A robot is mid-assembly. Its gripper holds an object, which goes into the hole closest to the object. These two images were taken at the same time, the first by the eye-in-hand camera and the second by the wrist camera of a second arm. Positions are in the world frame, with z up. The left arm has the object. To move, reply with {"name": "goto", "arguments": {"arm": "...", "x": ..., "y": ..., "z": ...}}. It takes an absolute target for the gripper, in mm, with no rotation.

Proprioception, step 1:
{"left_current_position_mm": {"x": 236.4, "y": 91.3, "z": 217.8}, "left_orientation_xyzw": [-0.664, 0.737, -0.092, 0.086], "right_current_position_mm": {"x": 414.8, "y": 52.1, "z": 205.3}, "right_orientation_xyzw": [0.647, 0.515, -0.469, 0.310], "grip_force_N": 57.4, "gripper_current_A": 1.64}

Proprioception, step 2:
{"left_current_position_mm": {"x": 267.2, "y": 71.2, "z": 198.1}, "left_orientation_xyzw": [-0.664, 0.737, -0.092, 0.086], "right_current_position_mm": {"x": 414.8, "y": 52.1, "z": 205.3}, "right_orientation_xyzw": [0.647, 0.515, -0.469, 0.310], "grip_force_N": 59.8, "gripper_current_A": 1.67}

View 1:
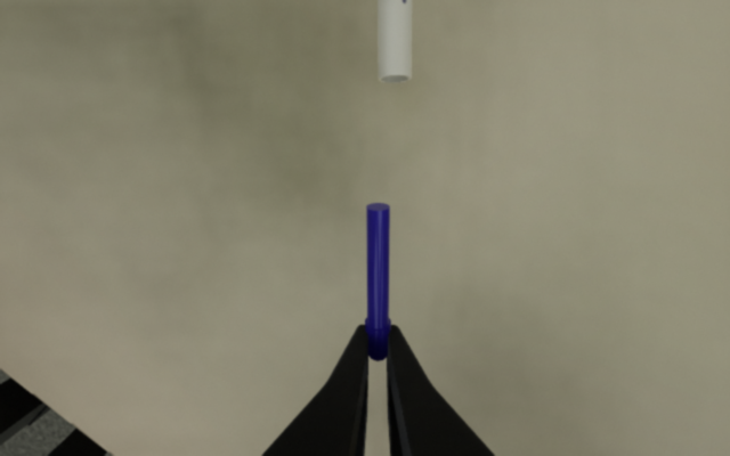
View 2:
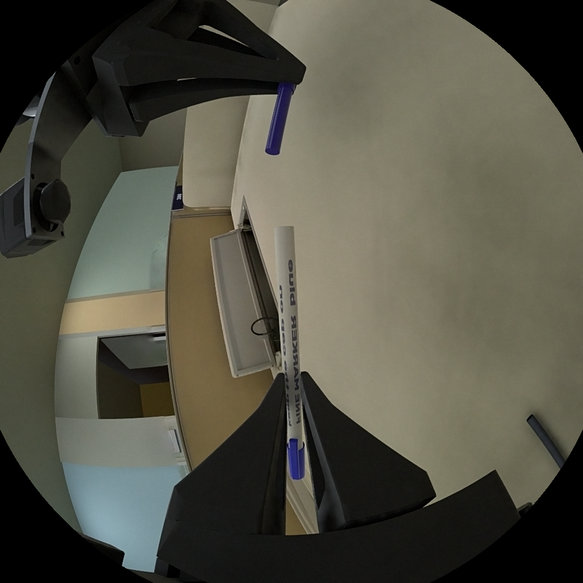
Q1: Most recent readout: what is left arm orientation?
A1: [-0.664, 0.737, -0.092, 0.086]
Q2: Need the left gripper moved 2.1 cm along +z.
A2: {"name": "goto", "arguments": {"arm": "left", "x": 267.2, "y": 71.2, "z": 219.1}}
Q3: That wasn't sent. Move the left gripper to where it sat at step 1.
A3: {"name": "goto", "arguments": {"arm": "left", "x": 236.4, "y": 91.3, "z": 217.8}}
